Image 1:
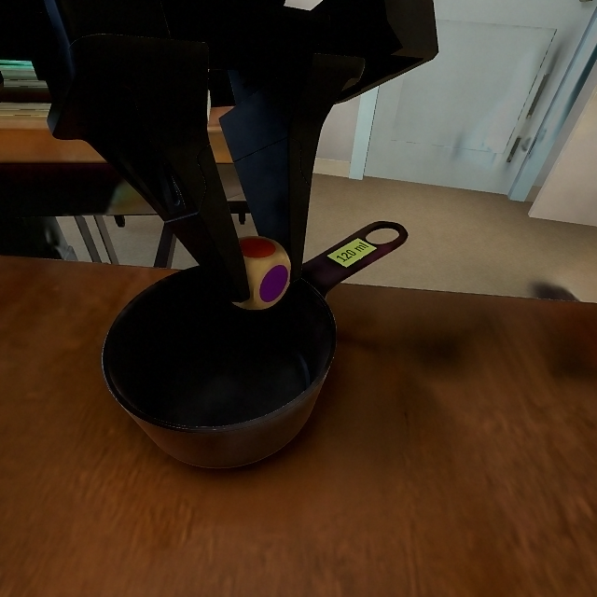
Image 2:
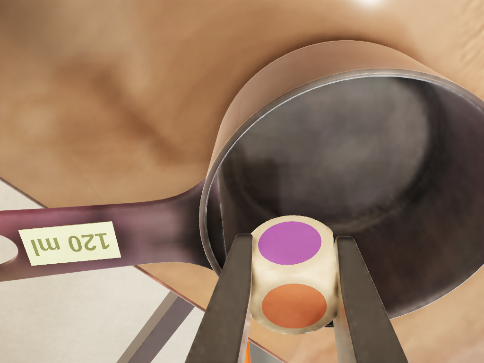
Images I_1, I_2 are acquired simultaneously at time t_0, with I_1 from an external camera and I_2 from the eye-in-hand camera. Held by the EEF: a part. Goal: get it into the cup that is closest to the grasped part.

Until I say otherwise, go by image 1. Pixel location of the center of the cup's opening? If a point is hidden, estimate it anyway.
(224,327)
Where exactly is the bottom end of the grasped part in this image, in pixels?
(253,294)
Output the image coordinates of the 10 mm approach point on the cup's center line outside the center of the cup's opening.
(222,307)
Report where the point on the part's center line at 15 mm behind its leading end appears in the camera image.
(254,262)
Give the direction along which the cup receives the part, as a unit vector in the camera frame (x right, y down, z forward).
[-0.05, 0.74, 0.67]
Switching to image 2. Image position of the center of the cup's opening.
(360,218)
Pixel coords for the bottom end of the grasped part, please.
(291,245)
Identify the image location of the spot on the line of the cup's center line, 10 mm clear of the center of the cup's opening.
(369,242)
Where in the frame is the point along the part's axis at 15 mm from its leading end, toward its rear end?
(293,286)
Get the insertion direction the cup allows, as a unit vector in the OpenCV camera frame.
[-0.05, -0.53, 0.84]
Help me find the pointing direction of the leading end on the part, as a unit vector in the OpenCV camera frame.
[0.05, -0.58, 0.82]
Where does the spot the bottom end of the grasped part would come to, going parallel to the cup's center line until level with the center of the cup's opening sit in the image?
(291,240)
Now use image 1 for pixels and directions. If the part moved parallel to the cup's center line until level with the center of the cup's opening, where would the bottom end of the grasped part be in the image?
(253,298)
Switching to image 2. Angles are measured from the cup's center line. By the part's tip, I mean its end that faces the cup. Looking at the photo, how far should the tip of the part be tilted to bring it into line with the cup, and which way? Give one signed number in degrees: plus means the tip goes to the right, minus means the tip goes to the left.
-6.5°
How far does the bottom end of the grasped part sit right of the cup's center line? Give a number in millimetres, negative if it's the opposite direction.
-18.9
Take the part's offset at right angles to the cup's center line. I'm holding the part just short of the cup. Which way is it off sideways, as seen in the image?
Left.
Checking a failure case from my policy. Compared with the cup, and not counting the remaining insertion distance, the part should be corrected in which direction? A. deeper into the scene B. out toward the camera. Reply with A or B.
B
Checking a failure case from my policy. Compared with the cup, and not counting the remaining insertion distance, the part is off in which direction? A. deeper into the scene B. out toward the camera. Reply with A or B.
A
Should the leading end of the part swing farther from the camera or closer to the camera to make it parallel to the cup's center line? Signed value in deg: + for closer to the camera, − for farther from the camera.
-1.1
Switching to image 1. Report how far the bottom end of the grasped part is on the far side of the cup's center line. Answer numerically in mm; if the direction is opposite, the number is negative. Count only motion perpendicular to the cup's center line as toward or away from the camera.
14.8
